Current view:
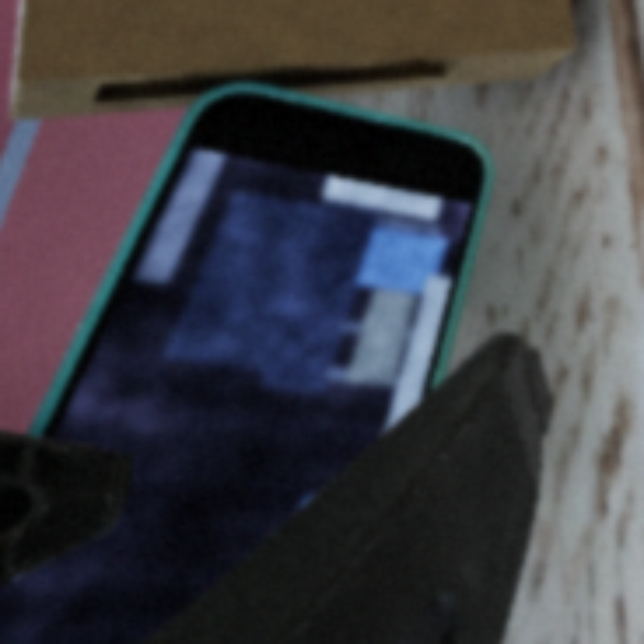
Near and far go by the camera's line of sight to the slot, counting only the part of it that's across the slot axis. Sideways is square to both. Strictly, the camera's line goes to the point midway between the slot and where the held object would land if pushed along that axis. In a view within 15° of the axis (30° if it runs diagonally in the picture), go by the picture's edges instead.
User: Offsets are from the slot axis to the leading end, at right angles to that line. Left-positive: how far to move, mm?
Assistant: 15 mm

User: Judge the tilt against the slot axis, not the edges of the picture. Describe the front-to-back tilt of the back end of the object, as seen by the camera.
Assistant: Leaning toward the camera

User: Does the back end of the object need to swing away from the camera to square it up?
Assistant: Yes

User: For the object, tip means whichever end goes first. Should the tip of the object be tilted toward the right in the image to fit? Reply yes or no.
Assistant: no
